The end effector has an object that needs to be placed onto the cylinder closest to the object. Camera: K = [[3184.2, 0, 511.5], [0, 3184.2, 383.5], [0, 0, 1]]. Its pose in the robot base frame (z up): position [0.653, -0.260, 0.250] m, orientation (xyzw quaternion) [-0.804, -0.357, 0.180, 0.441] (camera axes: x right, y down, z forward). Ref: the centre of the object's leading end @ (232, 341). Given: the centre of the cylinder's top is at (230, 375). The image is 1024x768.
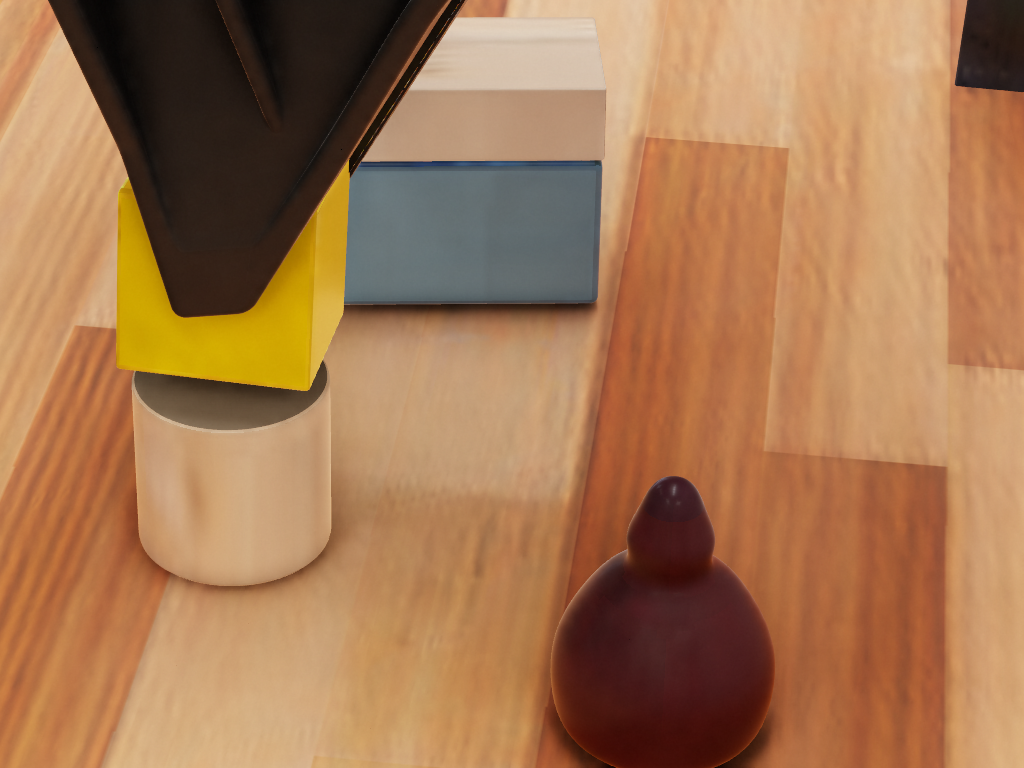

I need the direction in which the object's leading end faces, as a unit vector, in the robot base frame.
[0.05, -0.11, -0.99]
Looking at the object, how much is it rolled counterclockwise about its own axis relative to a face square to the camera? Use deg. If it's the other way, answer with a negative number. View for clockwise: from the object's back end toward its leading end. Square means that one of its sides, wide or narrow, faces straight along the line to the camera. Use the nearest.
-12
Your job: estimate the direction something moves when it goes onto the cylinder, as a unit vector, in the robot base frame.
[0.00, 0.00, -1.00]
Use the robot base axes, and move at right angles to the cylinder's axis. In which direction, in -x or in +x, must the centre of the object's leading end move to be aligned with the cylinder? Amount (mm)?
-x, 0.6 mm
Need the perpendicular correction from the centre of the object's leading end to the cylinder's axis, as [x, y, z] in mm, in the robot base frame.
[-0.6, 0.0, 0.0]
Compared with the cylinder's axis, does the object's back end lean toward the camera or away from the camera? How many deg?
away, 6°
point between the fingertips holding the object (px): (252, 269)
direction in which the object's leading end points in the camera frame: [-0.07, 0.89, 0.45]
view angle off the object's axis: 64°
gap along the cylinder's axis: 6.5 mm
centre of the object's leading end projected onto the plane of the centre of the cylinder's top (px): (233, 377)
